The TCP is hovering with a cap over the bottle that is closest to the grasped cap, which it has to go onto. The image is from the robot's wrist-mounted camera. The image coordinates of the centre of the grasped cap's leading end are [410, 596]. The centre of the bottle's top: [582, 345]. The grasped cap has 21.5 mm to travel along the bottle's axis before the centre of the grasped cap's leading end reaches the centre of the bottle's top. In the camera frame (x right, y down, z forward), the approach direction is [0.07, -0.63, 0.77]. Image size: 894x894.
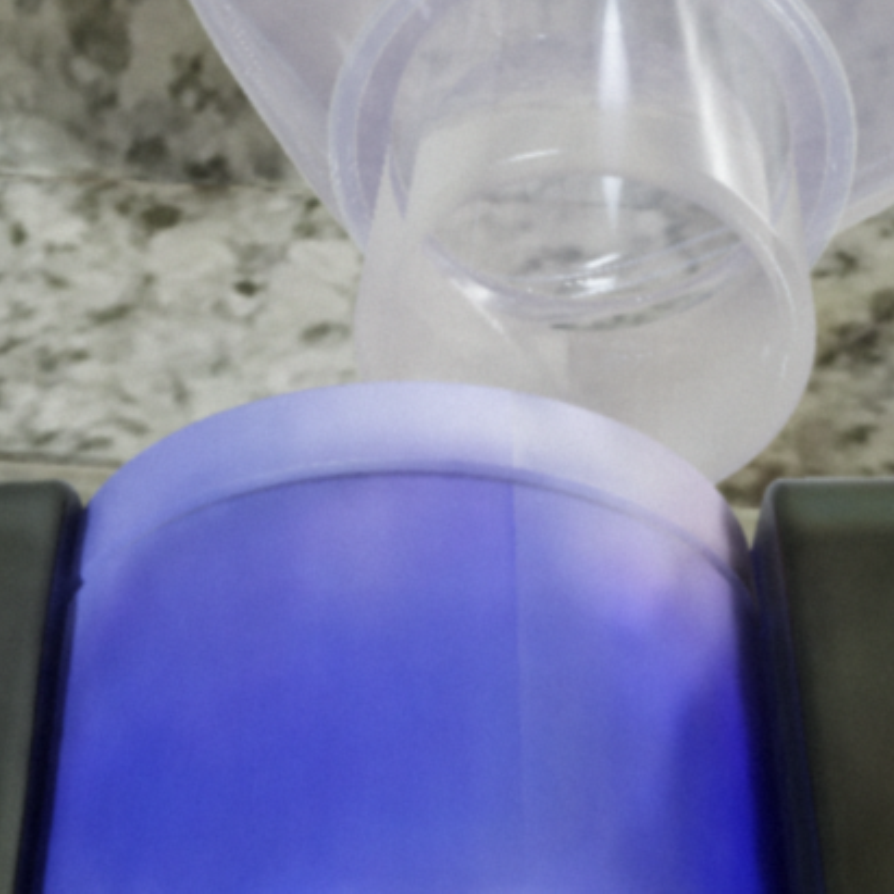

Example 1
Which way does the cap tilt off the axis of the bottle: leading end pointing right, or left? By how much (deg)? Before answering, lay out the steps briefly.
Leading end at [410, 596]
10 mm back along its center line: [408, 798]
If it were straight, that would be at [387, 770]
The difference has a component of 22.5 px right
At about 24.32 px/mm, that's 22.5 / 24.32 = 0.9 mm
Its tail end leans asin(0.9 / 10) = 5° that way, so its leading end points left
Answer: Left, 5°
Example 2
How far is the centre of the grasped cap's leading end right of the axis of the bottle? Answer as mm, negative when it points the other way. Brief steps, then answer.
Leading end at [410, 596], bottle at [582, 345]
Gap along the axis ≈ 21.5 mm
Pushed straight on, it lands at [448, 315]
Its miss has a component of 136.4 px left
Scale that way ≈ 18.32 px/mm
Offset = 136.4 / 18.32 = 7.4 mm
Answer: -7.4
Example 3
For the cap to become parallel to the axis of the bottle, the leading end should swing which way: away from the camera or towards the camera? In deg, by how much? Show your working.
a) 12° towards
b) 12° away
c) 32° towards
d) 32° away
If it were straight, the cap would be seen about 45° from end-on
It's seen about 57° from end-on
Its tail end leans 57 - 45 = 12° away from the camera, so its leading end points towards the camera
Answer: b
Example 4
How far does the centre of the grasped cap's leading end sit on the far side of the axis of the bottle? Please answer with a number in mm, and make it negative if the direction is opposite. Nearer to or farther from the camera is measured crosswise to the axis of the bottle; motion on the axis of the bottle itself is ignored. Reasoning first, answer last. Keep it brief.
Leading end at [410, 596], bottle at [582, 345]
Gap along the axis ≈ 21.5 mm
Pushed straight on, it lands at [448, 315]
Its miss has a component of 18.1 px towards the camera
Scale that way ≈ 14.75 px/mm
Offset = 18.1 / 14.75 = 1.2 mm
Answer: -1.2
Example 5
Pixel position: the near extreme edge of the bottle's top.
[605, 142]
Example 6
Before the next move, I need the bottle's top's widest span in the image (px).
466 px
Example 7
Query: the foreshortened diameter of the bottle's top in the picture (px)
369 px
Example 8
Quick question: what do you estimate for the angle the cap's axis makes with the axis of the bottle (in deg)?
12°
